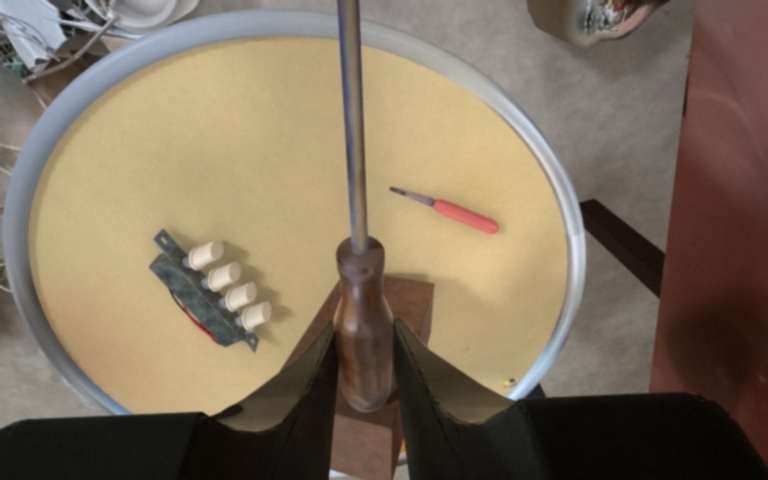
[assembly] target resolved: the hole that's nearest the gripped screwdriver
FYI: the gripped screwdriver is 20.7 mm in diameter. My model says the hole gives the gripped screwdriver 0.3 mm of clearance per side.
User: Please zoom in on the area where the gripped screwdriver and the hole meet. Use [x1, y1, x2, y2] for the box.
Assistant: [200, 140, 540, 480]
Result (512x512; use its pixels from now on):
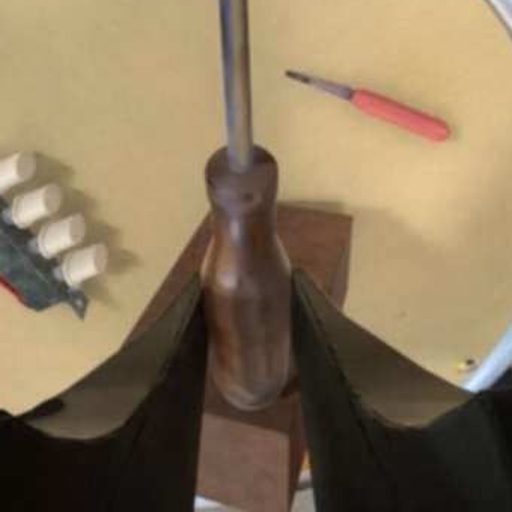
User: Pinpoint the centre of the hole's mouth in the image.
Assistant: (257, 357)
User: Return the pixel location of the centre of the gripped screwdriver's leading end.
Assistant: (251, 381)
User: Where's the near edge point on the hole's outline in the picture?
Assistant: (258, 386)
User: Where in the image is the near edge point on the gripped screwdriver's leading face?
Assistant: (252, 412)
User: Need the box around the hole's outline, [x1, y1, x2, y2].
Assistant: [223, 330, 292, 386]
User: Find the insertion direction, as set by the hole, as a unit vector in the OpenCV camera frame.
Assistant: [0.00, 0.87, 0.50]
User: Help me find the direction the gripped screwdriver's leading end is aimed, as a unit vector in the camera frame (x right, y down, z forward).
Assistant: [-0.01, 0.75, 0.66]
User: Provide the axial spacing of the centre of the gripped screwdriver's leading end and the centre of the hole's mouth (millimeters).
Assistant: 4.9 mm
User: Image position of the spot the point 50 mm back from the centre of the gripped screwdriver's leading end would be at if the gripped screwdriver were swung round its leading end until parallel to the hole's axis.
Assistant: (247, 243)
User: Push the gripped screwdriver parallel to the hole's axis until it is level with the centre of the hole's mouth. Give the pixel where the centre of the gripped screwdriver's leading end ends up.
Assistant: (251, 392)
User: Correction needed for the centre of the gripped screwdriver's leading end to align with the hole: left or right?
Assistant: Right
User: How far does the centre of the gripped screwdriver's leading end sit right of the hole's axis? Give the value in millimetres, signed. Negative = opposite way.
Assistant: -2.1
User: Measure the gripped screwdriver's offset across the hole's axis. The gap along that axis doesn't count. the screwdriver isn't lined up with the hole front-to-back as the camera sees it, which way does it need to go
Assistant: back, away from the camera
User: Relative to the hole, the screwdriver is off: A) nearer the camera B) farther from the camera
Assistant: A
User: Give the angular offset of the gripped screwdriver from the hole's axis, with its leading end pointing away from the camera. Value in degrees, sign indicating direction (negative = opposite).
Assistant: 11.3
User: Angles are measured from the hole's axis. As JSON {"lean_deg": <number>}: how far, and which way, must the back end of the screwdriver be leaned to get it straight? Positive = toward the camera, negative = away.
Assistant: {"lean_deg": -11.3}
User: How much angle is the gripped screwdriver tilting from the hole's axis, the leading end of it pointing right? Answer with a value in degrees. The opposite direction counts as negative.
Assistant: 0.3
